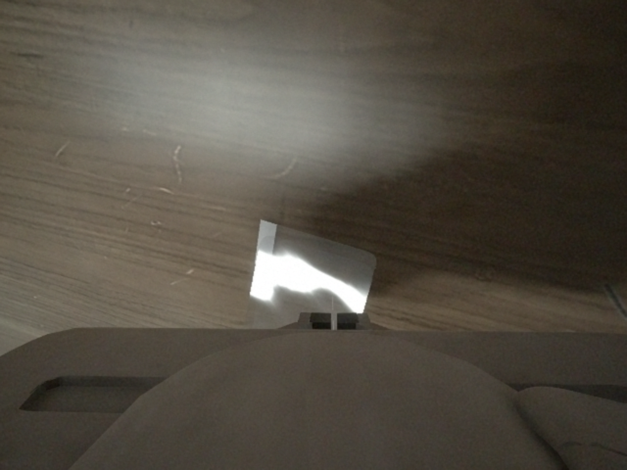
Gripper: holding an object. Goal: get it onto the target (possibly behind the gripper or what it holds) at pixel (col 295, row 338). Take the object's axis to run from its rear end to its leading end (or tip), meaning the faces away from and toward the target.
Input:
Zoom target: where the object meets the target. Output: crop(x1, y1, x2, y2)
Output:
crop(110, 80, 500, 470)
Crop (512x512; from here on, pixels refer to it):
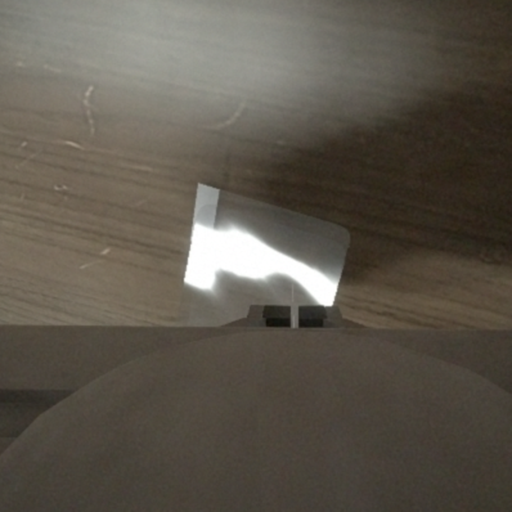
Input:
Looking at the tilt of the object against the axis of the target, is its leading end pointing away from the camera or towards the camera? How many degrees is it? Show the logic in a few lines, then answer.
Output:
If it were straight, the object would be seen about 53° from end-on
It's seen about 39° from end-on
Its rear end leans 53 - 39 = 14° towards the camera, so its leading end points away from the camera
Answer: Away, 14°
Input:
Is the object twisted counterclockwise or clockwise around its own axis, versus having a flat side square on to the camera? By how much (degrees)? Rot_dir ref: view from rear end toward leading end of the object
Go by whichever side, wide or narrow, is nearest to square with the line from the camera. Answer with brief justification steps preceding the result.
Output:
Across its leading end, its midline runs from (169, 360) to (300, 409)
Square to the camera, that would run from (172, 350) to (295, 419)
So it's rolled about 11° counterclockwise
Answer: Counterclockwise, 11°
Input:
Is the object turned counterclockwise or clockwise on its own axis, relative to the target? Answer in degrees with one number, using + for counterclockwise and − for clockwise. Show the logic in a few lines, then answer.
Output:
Across its leading end, its midline runs from (169, 360) to (300, 409)
Matched to the target, that would run from (169, 359) to (299, 410)
So it's rolled about 1° counterclockwise
Answer: 1
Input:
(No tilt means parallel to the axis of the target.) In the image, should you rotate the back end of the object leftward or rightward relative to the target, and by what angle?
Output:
Rightward, 4°
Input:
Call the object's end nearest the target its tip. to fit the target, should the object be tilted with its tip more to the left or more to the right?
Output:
left
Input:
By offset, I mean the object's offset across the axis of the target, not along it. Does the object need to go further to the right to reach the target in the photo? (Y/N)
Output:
N
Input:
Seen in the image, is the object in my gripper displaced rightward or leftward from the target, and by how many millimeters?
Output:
Rightward, 2.7 mm
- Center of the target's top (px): (244, 339)
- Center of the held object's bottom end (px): (233, 384)
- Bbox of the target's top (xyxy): [170, 181, 355, 453]
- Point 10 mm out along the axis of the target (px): (238, 355)
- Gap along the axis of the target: 25.1 mm
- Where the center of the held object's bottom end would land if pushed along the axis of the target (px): (249, 342)
